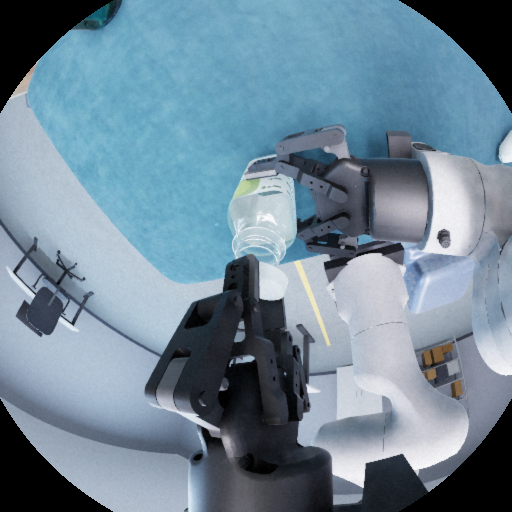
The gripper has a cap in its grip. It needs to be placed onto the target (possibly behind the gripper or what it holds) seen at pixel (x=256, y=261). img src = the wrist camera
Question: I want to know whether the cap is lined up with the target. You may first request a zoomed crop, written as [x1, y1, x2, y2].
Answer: [210, 210, 320, 320]
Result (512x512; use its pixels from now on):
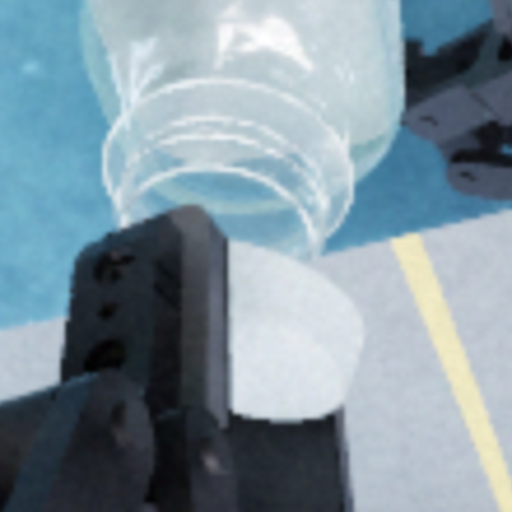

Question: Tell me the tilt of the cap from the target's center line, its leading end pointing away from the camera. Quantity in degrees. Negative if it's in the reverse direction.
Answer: -10

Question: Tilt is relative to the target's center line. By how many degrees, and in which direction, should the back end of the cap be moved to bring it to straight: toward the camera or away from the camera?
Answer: 10°, toward the camera

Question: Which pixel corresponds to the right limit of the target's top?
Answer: (315, 252)

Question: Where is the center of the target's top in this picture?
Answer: (217, 238)

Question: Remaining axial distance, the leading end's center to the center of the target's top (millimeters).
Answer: 6 mm

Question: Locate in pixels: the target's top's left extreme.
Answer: (119, 224)

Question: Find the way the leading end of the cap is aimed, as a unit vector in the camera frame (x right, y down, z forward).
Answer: [0.32, -0.78, 0.54]

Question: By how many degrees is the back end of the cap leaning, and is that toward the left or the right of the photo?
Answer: 11°, toward the left.

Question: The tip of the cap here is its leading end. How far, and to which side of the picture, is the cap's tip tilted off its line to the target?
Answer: 11° to the right

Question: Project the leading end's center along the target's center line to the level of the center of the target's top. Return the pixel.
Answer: (254, 281)

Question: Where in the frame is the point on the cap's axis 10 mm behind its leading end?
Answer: (233, 358)

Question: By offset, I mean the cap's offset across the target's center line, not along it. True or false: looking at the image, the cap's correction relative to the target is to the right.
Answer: False

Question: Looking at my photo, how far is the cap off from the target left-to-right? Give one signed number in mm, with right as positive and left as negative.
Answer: +7 mm

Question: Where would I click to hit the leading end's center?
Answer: (251, 307)

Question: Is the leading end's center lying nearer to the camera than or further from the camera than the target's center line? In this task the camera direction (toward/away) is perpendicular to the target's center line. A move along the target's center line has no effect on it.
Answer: further
